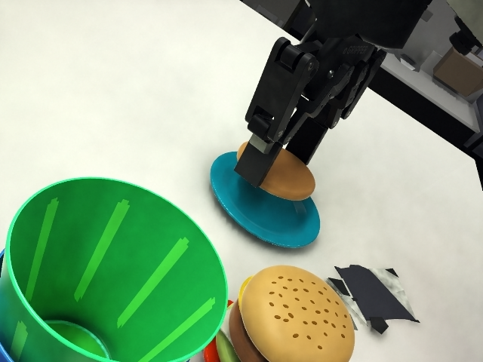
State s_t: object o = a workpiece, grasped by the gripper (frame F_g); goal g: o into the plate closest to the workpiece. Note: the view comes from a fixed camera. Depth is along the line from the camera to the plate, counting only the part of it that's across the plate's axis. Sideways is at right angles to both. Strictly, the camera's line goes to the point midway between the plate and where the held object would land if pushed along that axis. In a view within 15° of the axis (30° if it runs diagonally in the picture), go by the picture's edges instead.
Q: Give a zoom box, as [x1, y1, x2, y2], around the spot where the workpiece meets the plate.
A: [130, 120, 320, 310]
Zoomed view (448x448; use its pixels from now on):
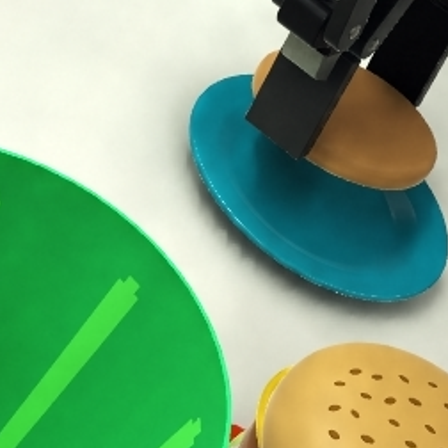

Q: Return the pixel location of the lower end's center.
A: (338, 128)

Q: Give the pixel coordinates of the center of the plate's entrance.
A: (323, 179)

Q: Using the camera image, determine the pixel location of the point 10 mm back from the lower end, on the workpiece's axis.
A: (352, 104)

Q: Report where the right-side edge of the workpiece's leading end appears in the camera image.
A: (421, 180)

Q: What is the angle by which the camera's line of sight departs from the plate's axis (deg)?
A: 57 degrees

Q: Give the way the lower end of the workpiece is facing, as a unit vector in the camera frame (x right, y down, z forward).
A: [-0.44, 0.76, 0.48]

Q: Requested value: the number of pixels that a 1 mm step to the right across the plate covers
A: 3.0

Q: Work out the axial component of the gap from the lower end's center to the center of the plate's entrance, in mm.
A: 18.6 mm

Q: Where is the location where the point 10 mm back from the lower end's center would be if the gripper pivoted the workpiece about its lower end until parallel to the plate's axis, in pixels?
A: (354, 106)

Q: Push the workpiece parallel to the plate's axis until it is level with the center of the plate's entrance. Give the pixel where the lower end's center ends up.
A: (309, 166)

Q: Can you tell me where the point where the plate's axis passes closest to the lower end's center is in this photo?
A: (353, 141)

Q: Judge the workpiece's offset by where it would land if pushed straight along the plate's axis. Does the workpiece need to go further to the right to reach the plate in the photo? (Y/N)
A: Y

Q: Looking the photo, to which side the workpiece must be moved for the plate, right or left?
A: Right

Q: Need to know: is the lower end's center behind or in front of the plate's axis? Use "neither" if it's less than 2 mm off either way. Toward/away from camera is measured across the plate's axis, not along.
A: neither

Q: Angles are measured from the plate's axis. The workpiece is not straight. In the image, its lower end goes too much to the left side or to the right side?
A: right

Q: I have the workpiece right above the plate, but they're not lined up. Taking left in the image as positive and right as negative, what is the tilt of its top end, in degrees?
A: 5°

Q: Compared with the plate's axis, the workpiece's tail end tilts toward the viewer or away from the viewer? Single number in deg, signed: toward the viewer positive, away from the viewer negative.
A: -4

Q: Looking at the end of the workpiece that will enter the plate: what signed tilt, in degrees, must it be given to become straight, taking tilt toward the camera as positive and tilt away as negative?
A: -4°

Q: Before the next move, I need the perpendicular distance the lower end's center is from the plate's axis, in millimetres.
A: 6.5 mm
